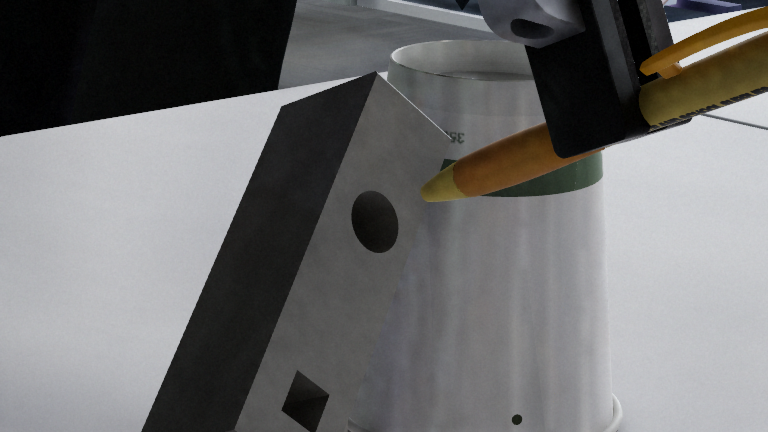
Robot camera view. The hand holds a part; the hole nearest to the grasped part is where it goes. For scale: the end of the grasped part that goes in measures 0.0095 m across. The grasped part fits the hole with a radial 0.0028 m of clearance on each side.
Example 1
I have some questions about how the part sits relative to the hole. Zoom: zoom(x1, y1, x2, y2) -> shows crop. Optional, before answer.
zoom(280, 100, 560, 380)
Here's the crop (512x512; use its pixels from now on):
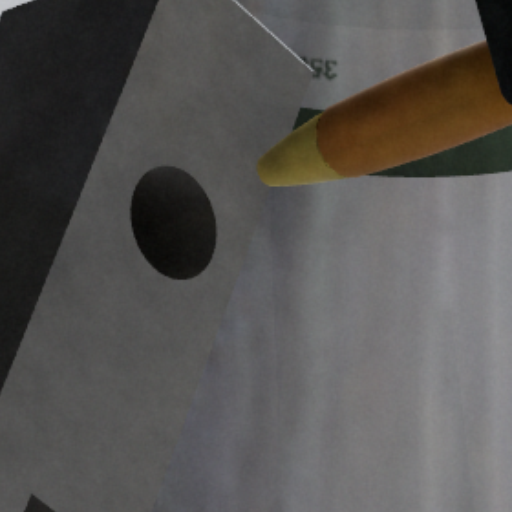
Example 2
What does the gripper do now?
Swing the part's rear end 2.9 deg toward the bottom of the picture and 6.2 deg to the far side, pivoting on its leading end. Shift the part 2.9 mm toward the bottom of the picture. Then push it straight in.
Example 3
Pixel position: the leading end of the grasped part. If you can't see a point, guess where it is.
[269, 170]
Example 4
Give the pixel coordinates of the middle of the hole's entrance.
[174, 222]
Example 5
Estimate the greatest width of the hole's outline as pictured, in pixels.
117 px
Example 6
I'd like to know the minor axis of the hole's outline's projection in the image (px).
83 px
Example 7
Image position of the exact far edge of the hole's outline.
[213, 210]
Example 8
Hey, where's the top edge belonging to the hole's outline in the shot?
[157, 166]
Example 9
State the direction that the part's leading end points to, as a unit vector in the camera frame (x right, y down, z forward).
[-0.59, 0.22, 0.78]
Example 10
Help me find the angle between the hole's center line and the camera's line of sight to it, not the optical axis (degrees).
44.6 deg
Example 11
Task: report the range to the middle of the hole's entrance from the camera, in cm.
46.4 cm
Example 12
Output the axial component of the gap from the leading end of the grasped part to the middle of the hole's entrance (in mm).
19.0 mm
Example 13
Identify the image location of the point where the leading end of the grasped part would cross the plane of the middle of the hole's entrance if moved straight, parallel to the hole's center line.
[167, 201]
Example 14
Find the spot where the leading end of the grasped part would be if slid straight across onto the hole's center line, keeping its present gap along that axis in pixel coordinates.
[276, 192]
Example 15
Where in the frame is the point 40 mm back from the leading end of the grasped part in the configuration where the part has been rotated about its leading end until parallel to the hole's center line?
[504, 100]
